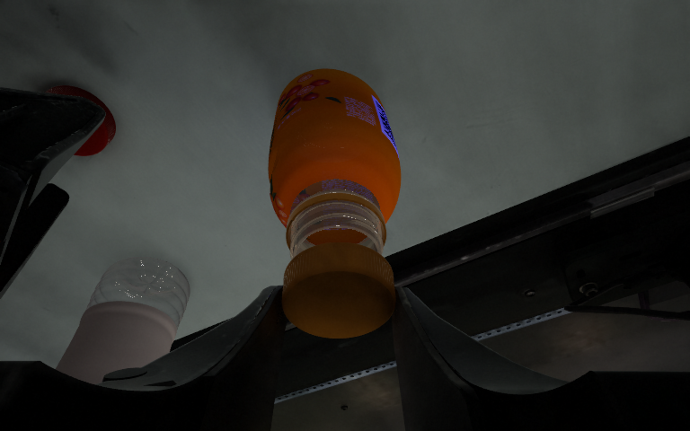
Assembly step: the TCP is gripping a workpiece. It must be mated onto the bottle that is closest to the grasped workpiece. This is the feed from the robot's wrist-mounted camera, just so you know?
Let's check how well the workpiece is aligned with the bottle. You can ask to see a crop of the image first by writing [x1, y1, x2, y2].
[260, 190, 430, 360]
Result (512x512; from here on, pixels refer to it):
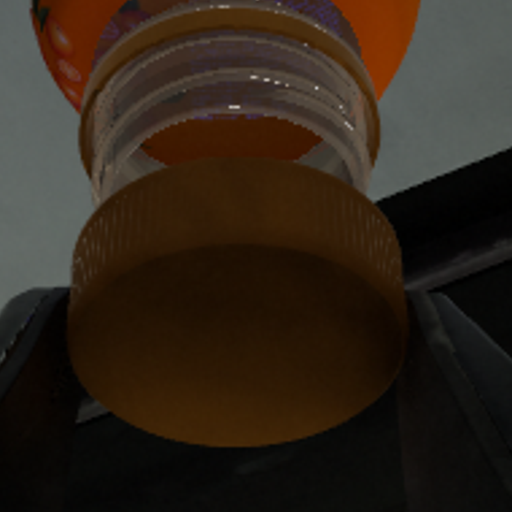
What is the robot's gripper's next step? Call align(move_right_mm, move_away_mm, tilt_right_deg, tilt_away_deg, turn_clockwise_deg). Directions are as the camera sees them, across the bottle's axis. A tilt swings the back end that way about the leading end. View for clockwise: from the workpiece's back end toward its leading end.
align(-0.2, -3.1, 1, 0, 0)
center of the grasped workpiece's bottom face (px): [237, 273]
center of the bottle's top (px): [232, 205]
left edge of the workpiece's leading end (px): [73, 277]
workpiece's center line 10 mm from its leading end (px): [237, 341]
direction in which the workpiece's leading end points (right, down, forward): [-0.02, -0.65, 0.76]
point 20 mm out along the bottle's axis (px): [237, 337]
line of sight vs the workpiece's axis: 49.7 deg
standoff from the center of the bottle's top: 8.3 mm
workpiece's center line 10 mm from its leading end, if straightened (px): [239, 341]
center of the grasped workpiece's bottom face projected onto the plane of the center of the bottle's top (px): [235, 222]
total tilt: 1.1 deg
